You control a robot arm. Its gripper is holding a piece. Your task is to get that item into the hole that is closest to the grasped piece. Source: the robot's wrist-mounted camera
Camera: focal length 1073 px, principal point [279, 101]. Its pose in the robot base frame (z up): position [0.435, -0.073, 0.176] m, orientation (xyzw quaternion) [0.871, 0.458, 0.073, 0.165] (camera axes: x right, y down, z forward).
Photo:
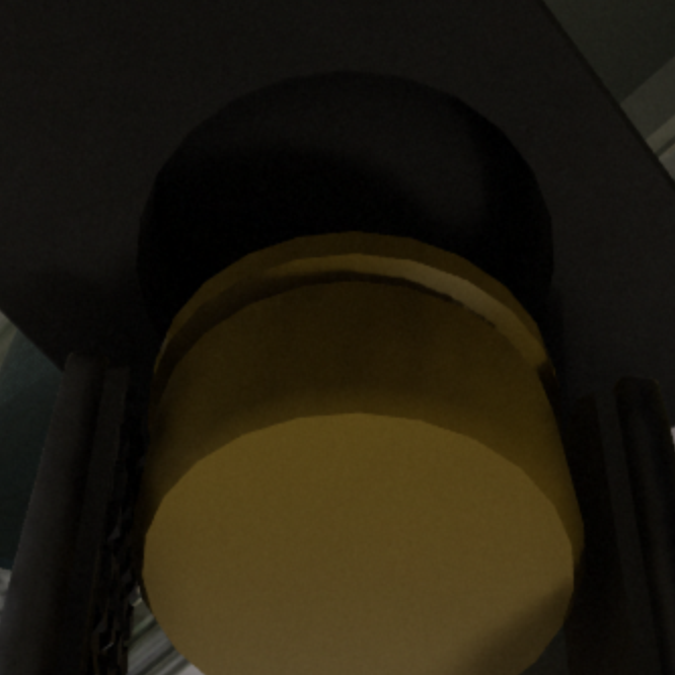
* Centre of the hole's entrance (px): [344, 267]
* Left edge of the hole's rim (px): [137, 278]
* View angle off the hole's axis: 30°
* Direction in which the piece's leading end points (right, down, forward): [0.05, -0.42, 0.91]
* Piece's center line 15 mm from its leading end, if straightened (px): [358, 494]
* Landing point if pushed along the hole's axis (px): [350, 375]
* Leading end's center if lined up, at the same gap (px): [345, 291]
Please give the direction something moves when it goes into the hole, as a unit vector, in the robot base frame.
[0.00, 0.00, -1.00]
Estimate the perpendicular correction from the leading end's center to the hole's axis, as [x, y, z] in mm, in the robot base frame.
[-12.6, 7.4, 0.0]
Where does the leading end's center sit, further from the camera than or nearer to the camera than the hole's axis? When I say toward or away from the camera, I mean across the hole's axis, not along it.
Further
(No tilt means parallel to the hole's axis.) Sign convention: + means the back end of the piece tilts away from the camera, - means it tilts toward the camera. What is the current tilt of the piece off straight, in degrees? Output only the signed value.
+4
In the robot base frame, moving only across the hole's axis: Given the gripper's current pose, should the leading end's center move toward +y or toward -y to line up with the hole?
+y
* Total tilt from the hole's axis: 4°
